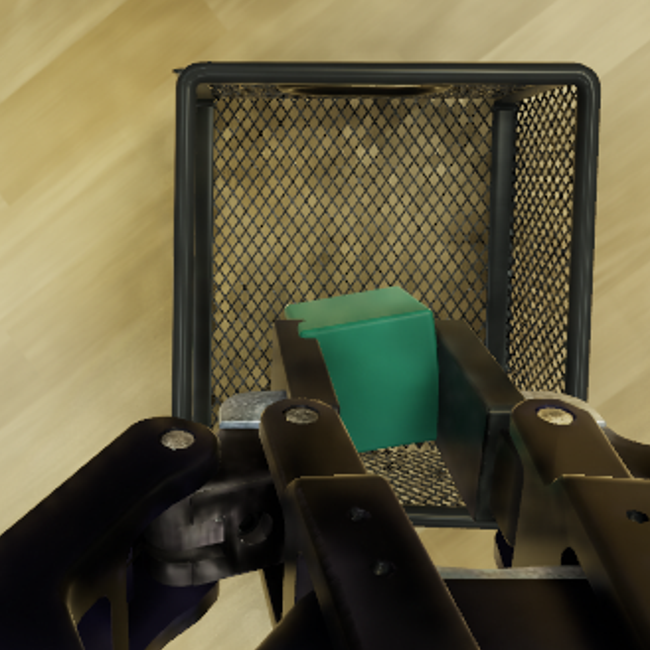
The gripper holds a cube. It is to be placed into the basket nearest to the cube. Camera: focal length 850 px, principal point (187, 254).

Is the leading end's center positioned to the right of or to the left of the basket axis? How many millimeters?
10 mm left

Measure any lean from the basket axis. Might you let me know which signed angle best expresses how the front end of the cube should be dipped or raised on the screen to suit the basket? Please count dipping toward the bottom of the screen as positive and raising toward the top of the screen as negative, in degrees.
+5°

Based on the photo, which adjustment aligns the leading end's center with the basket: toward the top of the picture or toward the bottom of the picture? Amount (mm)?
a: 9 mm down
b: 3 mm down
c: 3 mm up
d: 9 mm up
d

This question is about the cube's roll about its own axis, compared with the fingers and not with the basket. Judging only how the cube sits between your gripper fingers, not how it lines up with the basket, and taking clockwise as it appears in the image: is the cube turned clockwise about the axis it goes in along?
No

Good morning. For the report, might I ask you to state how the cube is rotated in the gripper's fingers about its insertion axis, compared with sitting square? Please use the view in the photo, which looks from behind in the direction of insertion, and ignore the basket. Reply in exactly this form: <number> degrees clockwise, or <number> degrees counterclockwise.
9 degrees counterclockwise

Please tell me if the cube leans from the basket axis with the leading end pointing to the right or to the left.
left

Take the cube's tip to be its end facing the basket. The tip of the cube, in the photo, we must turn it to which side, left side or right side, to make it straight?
right
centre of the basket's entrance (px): (379, 298)
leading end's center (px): (349, 351)
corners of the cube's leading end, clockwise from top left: (283, 303), (399, 284), (414, 399), (300, 416)
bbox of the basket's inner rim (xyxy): [188, 80, 582, 514]
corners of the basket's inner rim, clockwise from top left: (192, 80), (582, 80), (564, 514), (188, 503)
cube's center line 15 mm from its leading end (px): (362, 371)

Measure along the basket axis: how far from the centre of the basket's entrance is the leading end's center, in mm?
Unclear when looking along the axis: probably 13 to 35 mm. A side view would help.
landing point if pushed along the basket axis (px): (338, 335)
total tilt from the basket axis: 6 deg
